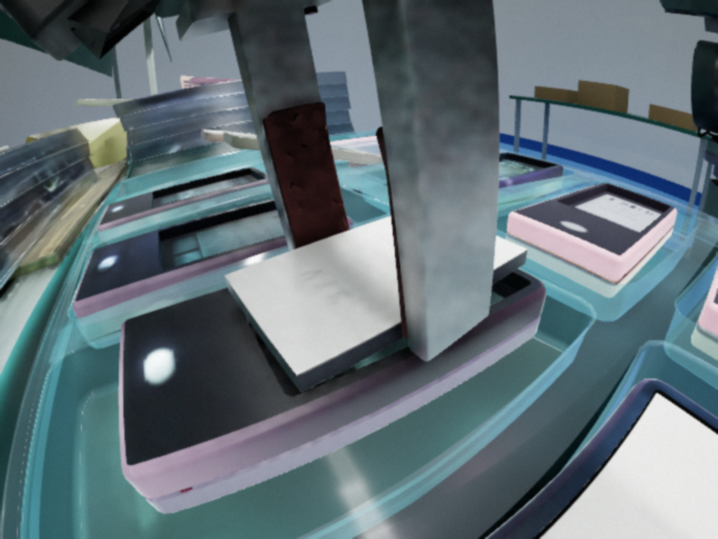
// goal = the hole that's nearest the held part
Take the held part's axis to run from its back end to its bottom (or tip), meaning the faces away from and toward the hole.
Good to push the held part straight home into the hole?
No. Roll the held part 5 degrees clockwise, as seen from its back end. Then guide it straight in.
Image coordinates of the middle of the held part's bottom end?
(381, 277)
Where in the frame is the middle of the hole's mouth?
(383, 288)
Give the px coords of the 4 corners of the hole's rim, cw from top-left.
(231, 290), (432, 229), (535, 283), (285, 400)
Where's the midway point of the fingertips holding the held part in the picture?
(371, 275)
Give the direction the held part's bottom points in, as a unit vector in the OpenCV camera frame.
[0.07, 0.86, 0.51]
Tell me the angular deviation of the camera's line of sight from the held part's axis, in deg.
58
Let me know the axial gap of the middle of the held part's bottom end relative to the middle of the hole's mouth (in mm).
3.3
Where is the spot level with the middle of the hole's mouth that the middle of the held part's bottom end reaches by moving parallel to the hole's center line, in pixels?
(381, 288)
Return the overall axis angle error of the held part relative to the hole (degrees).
2
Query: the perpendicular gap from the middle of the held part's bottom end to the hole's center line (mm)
0.5
